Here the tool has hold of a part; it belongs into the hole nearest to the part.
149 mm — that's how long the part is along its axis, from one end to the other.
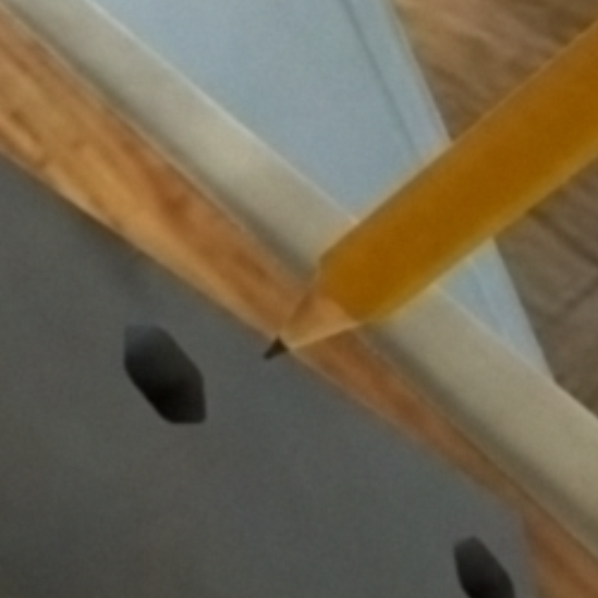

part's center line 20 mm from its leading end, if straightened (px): (440, 246)
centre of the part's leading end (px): (265, 358)
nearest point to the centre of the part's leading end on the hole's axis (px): (240, 324)
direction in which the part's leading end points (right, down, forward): [-0.53, 0.54, 0.66]
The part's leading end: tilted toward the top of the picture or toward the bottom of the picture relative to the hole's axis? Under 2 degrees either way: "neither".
down
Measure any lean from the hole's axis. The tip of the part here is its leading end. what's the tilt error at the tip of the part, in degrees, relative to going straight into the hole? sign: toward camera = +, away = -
-6°
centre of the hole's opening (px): (165, 373)
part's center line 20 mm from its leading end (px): (417, 234)
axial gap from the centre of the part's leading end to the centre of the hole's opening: 9.8 mm
